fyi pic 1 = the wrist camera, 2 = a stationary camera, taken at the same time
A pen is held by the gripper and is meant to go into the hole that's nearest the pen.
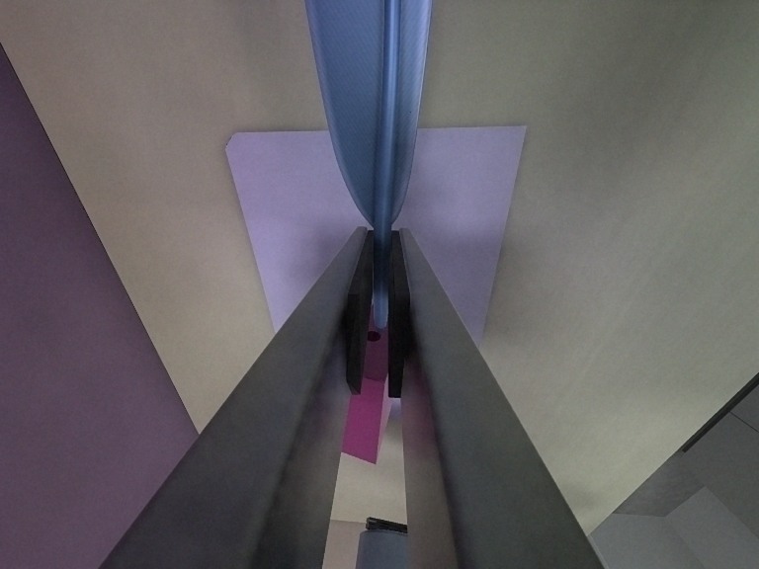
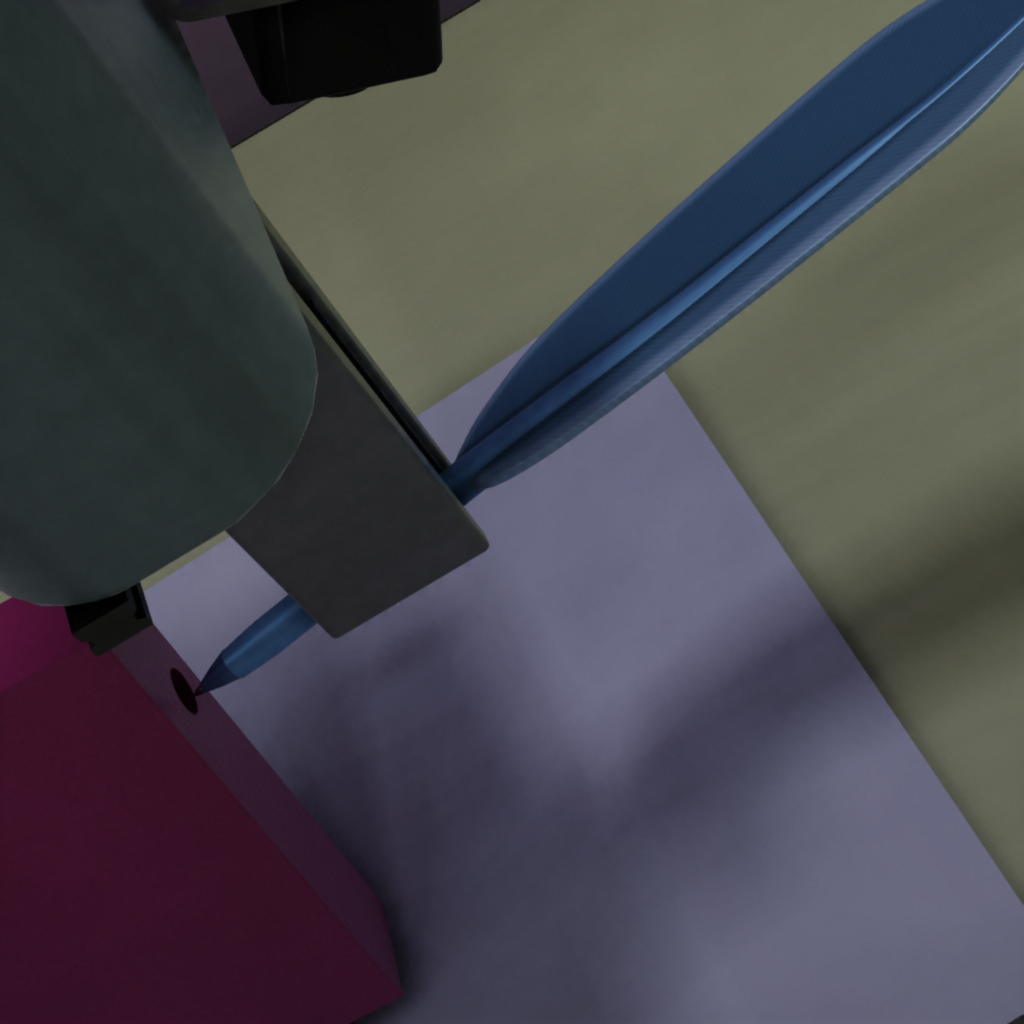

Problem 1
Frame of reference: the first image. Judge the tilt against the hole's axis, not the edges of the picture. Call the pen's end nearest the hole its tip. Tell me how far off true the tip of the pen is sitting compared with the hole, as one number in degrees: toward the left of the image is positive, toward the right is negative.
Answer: -4°
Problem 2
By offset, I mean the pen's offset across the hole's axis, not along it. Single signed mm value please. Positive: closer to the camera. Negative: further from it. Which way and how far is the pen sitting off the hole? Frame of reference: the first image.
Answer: 2.5
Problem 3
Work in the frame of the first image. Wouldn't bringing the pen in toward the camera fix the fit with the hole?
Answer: No
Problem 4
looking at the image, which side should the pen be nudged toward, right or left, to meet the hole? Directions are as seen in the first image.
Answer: left
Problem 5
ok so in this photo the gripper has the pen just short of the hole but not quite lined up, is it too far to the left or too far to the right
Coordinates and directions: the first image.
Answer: too far to the right
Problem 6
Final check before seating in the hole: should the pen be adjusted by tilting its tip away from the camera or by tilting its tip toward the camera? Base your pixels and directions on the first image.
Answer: It should be adjusted by tilting its tip 12° toward the camera.
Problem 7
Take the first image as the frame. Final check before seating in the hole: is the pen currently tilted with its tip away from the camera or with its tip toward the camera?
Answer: It is tilted with its tip 12° away from the camera.
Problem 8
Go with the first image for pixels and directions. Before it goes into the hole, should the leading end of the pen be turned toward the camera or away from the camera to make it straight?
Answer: toward
